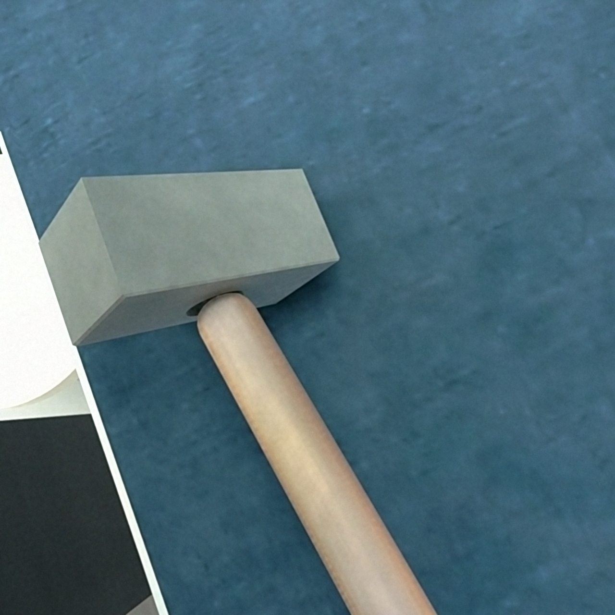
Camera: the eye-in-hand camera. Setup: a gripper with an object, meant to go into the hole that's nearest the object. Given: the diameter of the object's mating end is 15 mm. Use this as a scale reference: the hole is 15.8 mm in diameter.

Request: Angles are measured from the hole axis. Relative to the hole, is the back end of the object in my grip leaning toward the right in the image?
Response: Yes
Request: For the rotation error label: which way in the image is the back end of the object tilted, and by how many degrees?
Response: Right, 7°
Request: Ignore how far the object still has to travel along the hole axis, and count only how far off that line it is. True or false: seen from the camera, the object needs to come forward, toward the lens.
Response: False
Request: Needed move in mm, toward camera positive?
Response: -4.5 mm
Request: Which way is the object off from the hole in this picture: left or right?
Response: right
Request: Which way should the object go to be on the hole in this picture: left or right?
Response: left
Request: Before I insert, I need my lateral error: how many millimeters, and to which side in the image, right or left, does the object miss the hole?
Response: 0.6 mm, right
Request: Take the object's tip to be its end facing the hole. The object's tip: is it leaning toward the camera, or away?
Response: away
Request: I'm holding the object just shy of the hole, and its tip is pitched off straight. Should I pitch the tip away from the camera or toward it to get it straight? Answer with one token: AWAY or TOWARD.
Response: TOWARD
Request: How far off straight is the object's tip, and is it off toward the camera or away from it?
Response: 13°, away from the camera
